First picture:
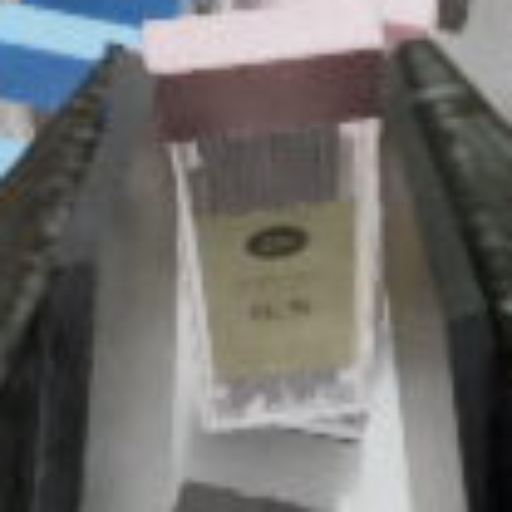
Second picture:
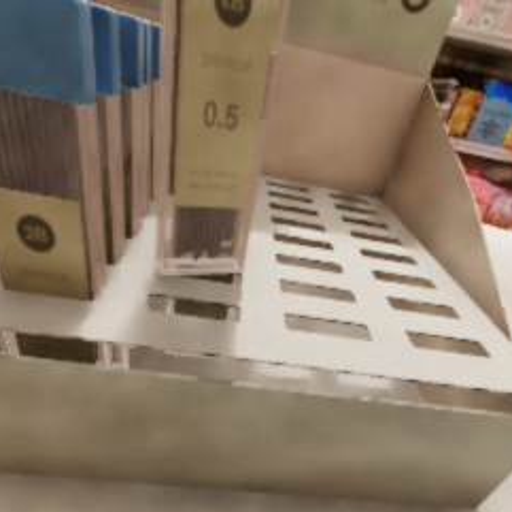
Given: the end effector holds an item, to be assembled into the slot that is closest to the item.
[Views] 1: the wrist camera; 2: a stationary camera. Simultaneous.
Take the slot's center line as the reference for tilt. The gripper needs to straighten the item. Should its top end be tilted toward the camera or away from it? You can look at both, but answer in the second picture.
away

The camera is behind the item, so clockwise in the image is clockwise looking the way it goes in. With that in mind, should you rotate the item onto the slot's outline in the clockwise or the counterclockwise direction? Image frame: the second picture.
Rotate it in the clockwise direction.

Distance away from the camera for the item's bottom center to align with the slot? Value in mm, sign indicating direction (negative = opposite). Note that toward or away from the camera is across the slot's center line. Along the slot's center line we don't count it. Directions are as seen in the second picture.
0

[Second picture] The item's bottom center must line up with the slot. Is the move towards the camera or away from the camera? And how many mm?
0 mm

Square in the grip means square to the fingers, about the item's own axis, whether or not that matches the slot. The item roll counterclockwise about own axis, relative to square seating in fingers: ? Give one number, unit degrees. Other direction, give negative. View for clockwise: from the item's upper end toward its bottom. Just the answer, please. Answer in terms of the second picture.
+5

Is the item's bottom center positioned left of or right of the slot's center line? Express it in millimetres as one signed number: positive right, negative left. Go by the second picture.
0
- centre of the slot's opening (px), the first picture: (288, 405)
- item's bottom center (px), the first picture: (284, 402)
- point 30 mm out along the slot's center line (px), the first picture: (283, 280)
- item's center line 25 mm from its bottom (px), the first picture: (278, 306)
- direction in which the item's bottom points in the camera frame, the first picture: [0.06, 0.66, 0.75]
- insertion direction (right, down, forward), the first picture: [0.06, 0.68, 0.73]
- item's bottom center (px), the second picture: (200, 268)
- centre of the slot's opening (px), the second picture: (201, 273)
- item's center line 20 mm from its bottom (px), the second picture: (210, 171)
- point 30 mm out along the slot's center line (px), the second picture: (218, 115)
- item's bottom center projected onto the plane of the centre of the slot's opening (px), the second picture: (199, 273)
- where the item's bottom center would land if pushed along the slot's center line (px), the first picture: (284, 406)
